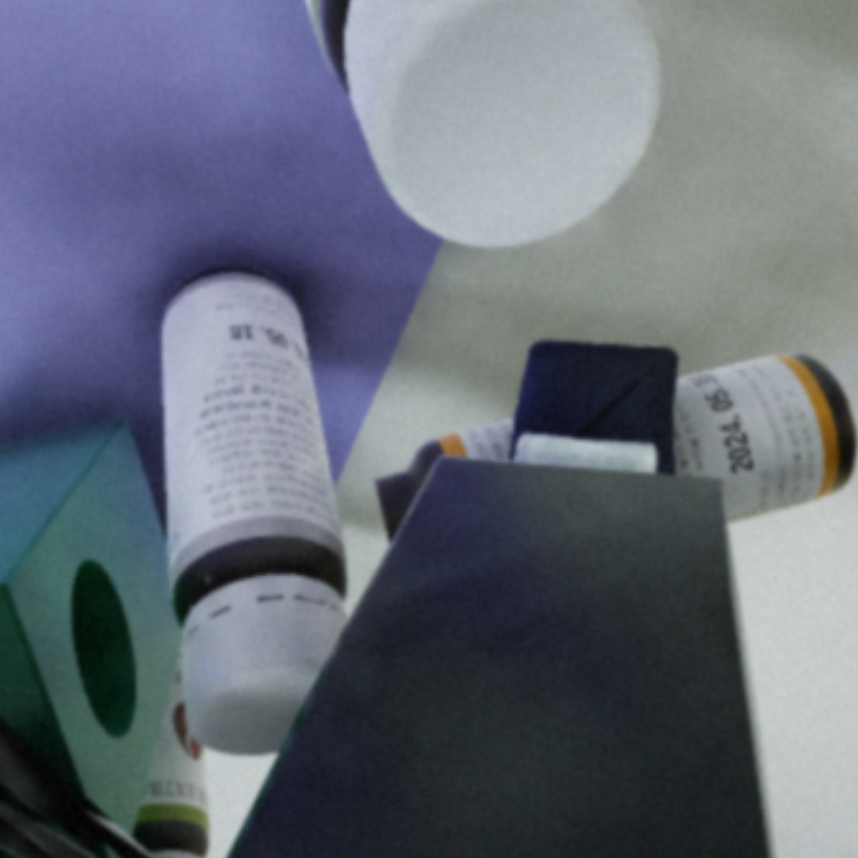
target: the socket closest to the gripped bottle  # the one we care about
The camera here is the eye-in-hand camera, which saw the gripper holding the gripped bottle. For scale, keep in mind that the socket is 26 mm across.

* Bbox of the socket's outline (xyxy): [71, 559, 136, 737]
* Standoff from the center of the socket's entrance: 4.30 cm
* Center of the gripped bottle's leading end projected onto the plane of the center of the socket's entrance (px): [93, 603]
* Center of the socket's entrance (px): [106, 647]
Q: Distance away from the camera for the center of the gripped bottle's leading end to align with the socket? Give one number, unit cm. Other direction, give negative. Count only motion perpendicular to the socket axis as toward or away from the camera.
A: 0.19
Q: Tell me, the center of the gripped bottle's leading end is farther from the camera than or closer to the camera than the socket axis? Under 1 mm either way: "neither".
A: Closer
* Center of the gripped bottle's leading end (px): [386, 531]
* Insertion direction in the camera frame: [-0.97, 0.23, -0.11]
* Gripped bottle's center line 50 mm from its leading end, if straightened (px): [703, 452]
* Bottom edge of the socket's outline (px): [123, 737]
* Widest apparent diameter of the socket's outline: 180 px
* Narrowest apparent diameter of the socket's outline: 58 px
